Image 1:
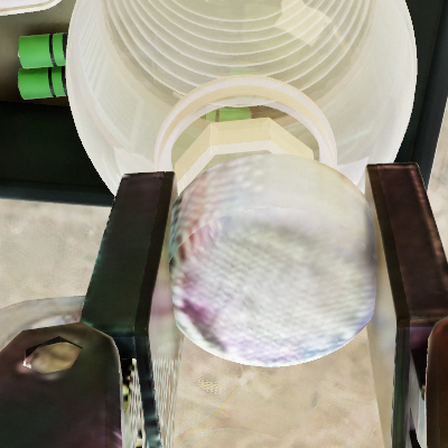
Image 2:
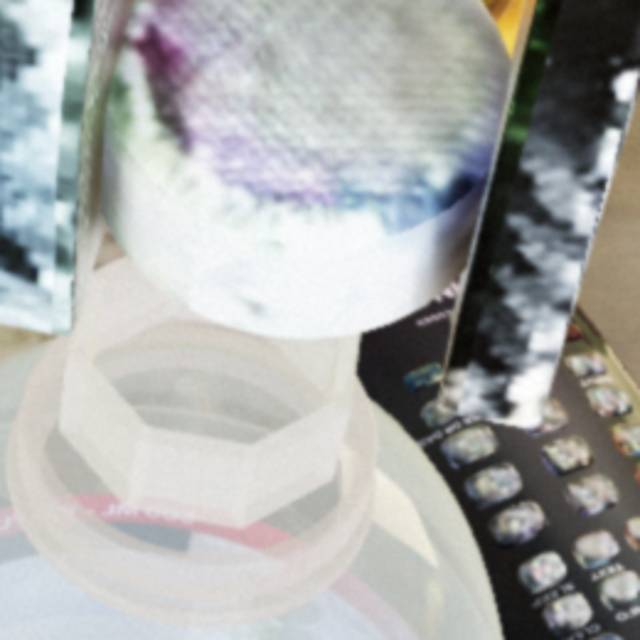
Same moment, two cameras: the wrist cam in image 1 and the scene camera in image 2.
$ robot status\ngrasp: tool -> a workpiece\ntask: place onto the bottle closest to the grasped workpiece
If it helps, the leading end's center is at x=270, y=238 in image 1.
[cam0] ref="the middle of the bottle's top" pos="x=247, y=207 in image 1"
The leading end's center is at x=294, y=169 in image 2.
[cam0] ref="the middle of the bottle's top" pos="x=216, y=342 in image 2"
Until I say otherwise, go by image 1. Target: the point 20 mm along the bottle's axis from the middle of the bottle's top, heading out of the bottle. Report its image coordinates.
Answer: x=250, y=285
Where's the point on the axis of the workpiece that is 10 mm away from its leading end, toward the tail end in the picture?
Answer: x=272, y=293
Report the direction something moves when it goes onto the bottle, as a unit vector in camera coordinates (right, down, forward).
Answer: [-0.04, -0.49, 0.87]
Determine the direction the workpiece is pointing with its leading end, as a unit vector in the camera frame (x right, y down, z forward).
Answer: [-0.01, -0.63, 0.78]
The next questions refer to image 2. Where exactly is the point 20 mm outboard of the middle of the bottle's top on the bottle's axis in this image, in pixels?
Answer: x=255, y=135
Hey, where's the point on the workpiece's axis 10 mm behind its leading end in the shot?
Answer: x=309, y=73
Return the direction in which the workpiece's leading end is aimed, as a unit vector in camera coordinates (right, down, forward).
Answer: [-0.03, 0.47, 0.88]
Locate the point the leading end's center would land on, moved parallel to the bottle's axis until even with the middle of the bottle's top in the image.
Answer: x=263, y=316
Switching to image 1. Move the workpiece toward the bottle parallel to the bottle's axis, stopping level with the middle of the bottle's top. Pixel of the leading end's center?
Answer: x=266, y=185
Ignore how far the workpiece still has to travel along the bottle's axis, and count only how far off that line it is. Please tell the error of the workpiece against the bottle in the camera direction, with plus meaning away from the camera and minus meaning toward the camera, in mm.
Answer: -3.4 mm
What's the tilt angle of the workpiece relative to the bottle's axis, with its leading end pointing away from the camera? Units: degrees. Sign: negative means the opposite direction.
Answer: -10
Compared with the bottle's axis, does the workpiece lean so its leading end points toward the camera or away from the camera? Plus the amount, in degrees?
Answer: 10° toward
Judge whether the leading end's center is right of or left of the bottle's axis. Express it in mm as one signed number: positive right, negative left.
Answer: 2.9
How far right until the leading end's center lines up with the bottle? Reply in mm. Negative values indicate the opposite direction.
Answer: -2.9
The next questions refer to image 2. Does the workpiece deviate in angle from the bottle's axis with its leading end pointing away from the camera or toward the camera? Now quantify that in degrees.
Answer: 10° away
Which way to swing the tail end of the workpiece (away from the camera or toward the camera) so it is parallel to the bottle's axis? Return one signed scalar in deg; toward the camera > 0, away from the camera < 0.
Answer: -10
